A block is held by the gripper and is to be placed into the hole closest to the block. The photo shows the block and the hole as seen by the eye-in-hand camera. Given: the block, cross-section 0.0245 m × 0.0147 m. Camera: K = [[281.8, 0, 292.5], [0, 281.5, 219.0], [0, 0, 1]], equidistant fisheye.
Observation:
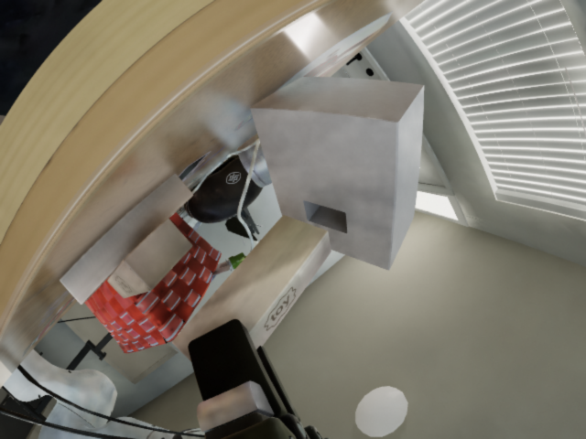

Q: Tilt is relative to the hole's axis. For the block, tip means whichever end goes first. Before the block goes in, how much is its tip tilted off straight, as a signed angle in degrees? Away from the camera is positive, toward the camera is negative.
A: -2°
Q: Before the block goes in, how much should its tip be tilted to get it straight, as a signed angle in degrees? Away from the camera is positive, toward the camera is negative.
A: +2°
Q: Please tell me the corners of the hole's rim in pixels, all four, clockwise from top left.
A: x=302, y=200, x=345, y=212, x=347, y=233, x=307, y=220
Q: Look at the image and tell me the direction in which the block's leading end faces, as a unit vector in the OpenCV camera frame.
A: [0.56, -0.66, 0.50]
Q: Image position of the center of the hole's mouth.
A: x=325, y=216
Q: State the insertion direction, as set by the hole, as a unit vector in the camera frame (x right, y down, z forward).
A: [0.55, -0.65, 0.52]
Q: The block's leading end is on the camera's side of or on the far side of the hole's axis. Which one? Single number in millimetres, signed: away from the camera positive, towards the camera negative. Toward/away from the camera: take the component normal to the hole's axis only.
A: -9
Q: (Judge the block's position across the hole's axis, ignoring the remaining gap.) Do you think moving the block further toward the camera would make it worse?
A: Yes
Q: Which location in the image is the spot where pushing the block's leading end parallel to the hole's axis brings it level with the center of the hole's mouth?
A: x=328, y=205
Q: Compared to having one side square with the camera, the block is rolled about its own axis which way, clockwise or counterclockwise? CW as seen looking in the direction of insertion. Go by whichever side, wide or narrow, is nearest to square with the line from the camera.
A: Counterclockwise
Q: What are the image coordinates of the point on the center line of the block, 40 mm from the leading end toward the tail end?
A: x=253, y=300
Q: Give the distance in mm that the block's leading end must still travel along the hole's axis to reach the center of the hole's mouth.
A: 20 mm
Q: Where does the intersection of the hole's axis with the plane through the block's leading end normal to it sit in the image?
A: x=305, y=243
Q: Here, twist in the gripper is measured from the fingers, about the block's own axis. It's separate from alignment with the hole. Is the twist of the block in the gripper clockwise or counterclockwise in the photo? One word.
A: clockwise
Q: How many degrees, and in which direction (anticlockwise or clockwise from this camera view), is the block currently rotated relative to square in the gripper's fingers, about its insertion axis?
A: 5°, clockwise
